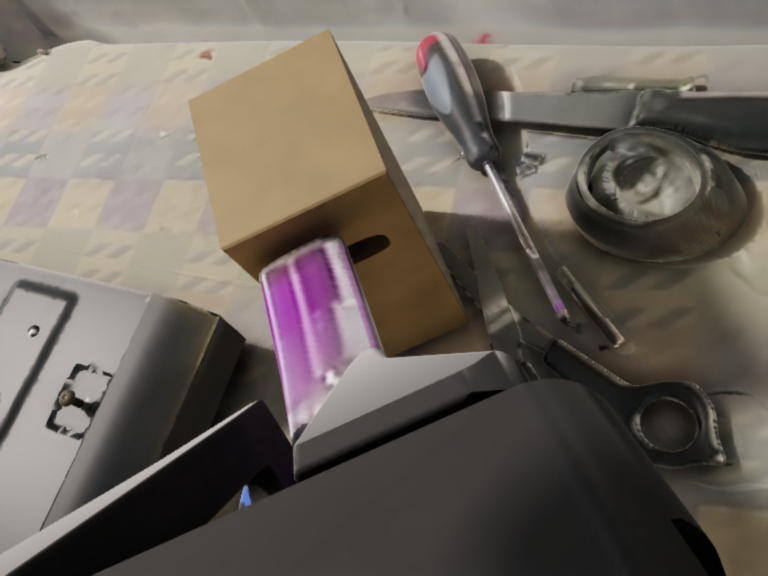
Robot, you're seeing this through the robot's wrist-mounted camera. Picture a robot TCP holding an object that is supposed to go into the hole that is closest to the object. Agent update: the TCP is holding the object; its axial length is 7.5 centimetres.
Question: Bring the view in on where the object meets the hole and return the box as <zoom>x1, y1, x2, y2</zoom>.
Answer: <zoom>110, 120, 430, 440</zoom>
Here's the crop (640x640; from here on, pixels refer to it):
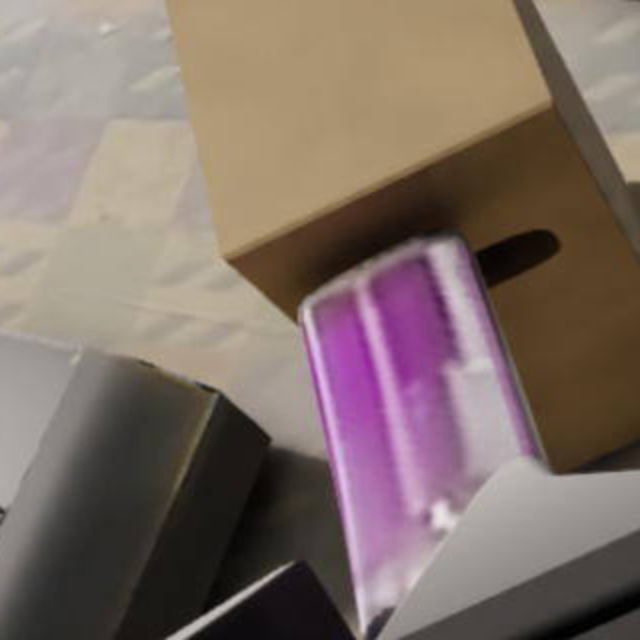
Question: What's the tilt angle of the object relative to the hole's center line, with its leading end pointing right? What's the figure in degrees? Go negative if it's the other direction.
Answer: 1
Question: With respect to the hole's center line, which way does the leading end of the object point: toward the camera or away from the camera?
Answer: Away
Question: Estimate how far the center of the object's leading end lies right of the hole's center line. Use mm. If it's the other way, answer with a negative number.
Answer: -11.0
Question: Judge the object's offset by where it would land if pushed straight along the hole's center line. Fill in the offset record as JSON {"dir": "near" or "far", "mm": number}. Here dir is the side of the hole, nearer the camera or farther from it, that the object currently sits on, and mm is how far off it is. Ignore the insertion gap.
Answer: {"dir": "near", "mm": 11.5}
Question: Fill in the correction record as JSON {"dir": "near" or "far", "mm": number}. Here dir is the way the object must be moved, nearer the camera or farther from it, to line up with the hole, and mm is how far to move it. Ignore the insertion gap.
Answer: {"dir": "far", "mm": 11.5}
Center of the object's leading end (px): (381, 275)
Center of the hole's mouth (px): (472, 275)
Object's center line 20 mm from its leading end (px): (410, 391)
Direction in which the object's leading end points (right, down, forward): [-0.25, -0.69, 0.68]
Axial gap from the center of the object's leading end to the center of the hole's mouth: 3.7 mm
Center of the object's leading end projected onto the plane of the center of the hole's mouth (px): (374, 252)
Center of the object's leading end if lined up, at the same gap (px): (479, 297)
